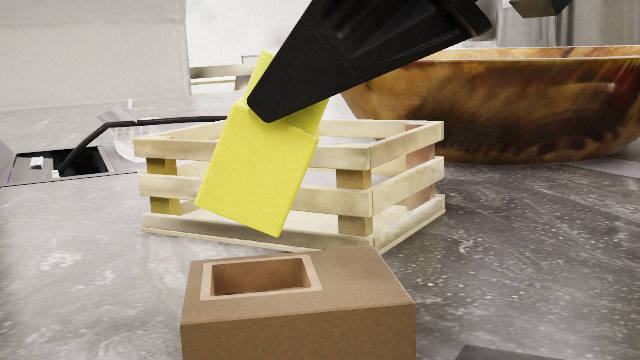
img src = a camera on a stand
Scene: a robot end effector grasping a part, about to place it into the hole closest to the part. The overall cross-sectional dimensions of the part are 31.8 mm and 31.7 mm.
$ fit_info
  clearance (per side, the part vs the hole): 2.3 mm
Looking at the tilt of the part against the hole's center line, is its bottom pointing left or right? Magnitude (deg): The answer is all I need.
24.6 degrees left
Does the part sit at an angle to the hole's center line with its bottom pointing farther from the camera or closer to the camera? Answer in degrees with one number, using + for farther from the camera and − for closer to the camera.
3.8
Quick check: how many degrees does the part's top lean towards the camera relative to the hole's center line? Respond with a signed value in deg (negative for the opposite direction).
3.8
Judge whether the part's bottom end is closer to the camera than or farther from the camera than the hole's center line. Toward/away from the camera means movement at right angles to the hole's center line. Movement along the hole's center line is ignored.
closer
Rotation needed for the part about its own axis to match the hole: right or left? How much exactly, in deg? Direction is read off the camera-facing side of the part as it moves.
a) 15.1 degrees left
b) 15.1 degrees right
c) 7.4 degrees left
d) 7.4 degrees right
d
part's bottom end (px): (241, 210)
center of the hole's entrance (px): (259, 275)
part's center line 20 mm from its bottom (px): (260, 161)
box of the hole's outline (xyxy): [209, 257, 312, 296]
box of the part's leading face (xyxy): [193, 185, 283, 238]
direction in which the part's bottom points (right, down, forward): [-0.38, 0.90, 0.19]
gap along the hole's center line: 26.4 mm
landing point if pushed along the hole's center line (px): (245, 278)
